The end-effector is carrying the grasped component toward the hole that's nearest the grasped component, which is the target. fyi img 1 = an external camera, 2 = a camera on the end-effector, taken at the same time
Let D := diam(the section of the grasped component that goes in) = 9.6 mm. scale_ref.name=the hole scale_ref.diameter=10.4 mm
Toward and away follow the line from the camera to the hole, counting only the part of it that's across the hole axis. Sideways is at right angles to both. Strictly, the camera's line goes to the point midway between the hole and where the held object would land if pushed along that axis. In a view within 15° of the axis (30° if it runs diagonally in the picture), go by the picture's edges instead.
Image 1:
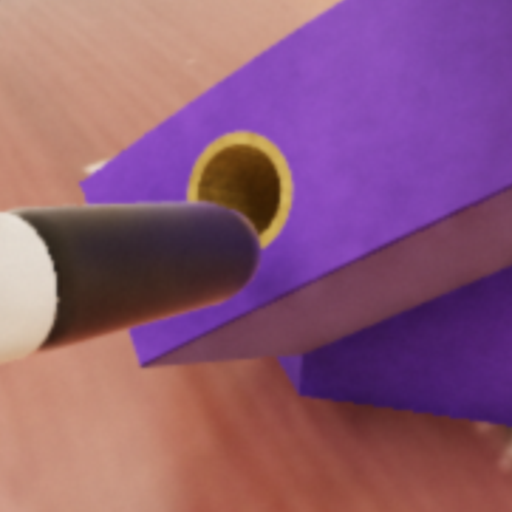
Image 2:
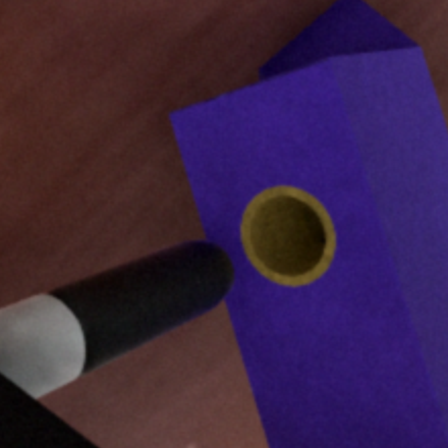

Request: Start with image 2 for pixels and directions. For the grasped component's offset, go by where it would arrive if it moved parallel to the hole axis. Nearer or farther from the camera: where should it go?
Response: nearer

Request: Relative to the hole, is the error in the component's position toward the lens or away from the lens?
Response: Away from the lens

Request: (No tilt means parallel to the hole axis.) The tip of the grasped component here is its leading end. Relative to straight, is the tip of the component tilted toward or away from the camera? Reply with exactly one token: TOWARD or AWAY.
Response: TOWARD

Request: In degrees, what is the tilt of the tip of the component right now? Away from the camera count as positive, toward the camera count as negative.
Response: -9°

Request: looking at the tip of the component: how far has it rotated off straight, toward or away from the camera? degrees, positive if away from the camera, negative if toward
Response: -9°
